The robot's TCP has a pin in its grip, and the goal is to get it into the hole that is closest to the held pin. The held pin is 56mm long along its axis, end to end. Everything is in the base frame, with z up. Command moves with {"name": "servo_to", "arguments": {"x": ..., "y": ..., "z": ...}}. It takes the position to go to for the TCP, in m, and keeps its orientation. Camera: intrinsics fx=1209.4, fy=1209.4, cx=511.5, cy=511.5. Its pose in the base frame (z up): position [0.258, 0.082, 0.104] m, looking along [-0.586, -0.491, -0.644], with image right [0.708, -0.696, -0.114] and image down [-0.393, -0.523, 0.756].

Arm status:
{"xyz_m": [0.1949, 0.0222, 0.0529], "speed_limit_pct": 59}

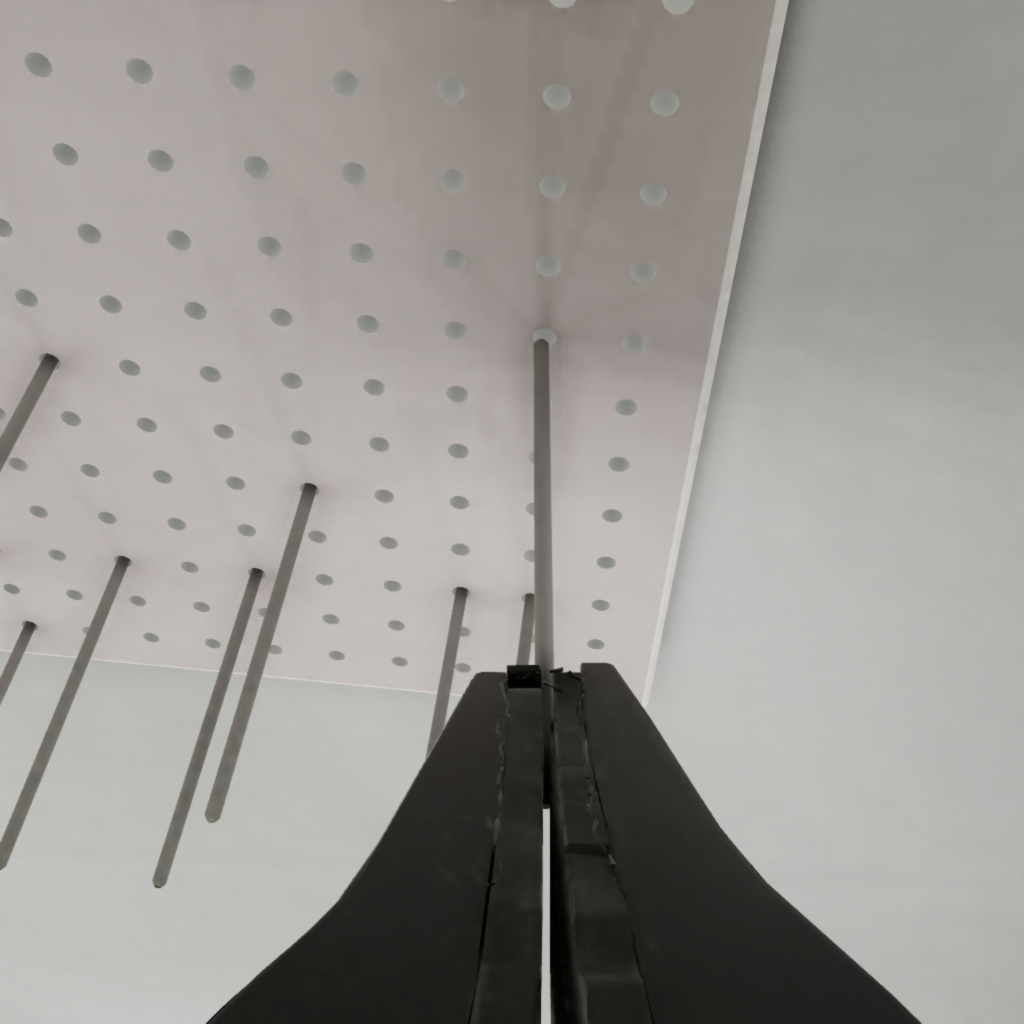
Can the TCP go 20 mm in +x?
{"name": "servo_to", "arguments": {"x": 0.2149, "y": 0.0222, "z": 0.0529}}

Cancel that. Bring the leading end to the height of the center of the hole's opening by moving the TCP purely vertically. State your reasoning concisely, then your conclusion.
Now at [0.1949, 0.0222, 0.0529]
Move by [0.0000, 0.0000, -0.0008]
x: 0.1949 + 0.0000 = 0.1949
y: 0.0222 + 0.0000 = 0.0222
z: 0.0529 - 0.0008 = 0.0521
So: {"name": "servo_to", "arguments": {"x": 0.1949, "y": 0.0222, "z": 0.0521}}
